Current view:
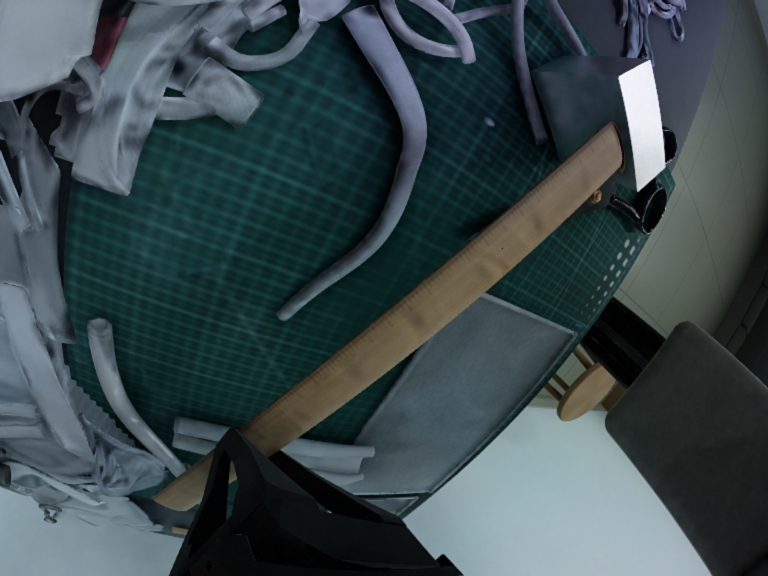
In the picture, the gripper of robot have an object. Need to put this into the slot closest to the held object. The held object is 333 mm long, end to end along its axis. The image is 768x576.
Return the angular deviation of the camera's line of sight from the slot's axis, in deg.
47°
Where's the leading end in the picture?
x=617, y=144
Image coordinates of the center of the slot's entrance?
x=620, y=148
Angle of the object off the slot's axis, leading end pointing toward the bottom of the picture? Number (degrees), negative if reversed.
-5
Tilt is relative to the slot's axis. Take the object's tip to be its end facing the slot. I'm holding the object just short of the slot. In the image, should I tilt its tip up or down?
Down
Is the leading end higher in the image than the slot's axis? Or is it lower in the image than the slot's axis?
higher
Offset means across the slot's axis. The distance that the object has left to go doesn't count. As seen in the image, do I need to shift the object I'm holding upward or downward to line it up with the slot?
downward
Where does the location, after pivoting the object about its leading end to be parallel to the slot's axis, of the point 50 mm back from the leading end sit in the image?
x=553, y=190
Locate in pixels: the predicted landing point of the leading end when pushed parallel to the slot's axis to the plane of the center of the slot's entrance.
x=628, y=136
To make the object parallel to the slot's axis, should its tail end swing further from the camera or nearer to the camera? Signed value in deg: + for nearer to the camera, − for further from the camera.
0
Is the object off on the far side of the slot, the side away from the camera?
No
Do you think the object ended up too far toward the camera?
Yes
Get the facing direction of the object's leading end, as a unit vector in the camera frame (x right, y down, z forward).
[0.77, -0.64, -0.08]
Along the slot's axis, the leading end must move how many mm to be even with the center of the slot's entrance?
10.1 mm
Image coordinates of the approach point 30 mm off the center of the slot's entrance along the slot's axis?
x=587, y=172
